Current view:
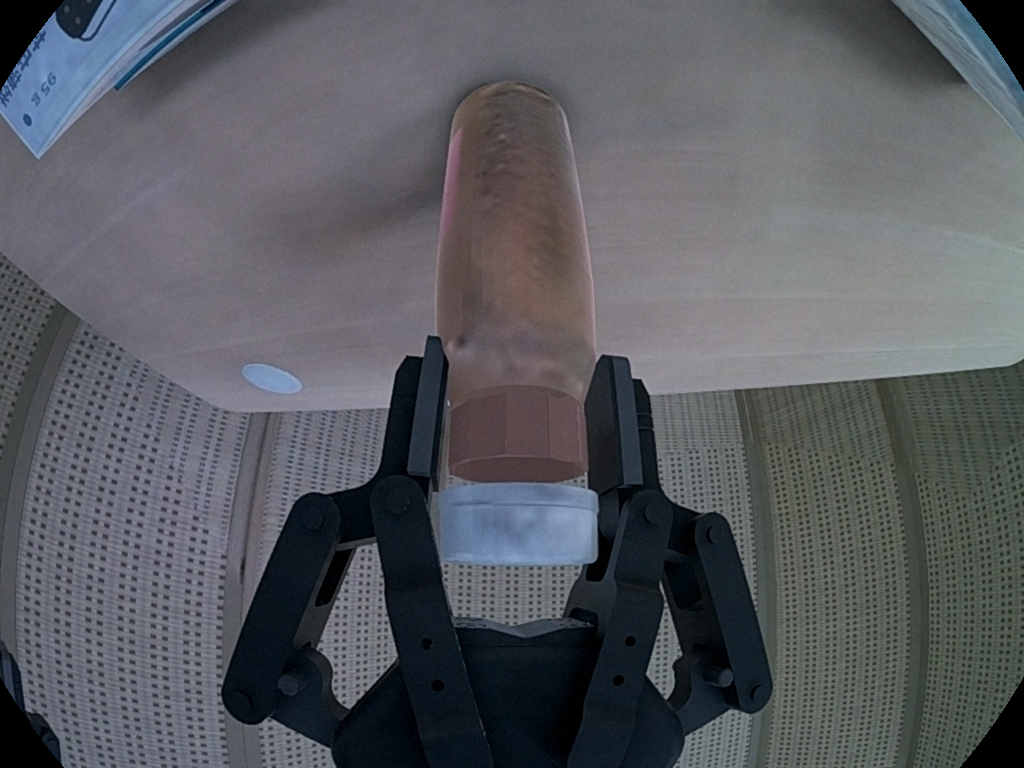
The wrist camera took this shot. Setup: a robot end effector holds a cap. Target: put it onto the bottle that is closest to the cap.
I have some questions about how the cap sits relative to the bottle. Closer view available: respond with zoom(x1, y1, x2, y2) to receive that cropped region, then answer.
zoom(410, 400, 660, 650)
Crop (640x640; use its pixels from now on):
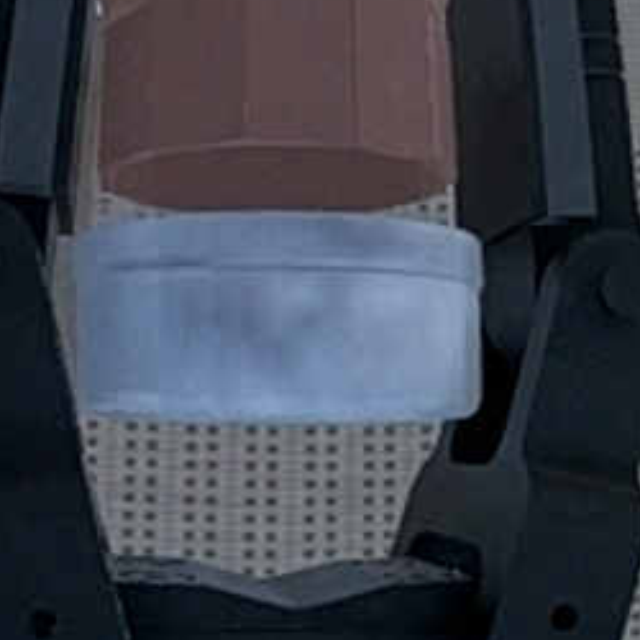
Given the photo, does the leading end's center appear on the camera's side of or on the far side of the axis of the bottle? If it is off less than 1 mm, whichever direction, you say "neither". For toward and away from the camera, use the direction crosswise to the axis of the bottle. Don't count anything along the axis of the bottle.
far side
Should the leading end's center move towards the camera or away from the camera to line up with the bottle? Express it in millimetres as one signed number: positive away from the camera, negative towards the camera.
-5.7
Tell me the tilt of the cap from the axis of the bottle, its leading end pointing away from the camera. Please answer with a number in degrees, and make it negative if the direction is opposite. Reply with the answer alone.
0
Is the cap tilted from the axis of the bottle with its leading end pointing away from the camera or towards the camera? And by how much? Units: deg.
0°
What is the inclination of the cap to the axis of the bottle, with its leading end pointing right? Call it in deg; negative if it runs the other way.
0
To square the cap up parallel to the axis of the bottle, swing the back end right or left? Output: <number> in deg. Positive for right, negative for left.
0
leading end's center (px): (277, 250)
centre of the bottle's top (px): (275, 188)
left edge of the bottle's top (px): (95, 184)
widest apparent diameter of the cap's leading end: 406 px
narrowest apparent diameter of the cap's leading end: 69 px
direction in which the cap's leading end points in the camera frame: [0.01, -0.90, 0.43]
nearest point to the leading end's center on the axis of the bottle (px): (274, 241)
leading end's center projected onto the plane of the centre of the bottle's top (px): (277, 200)
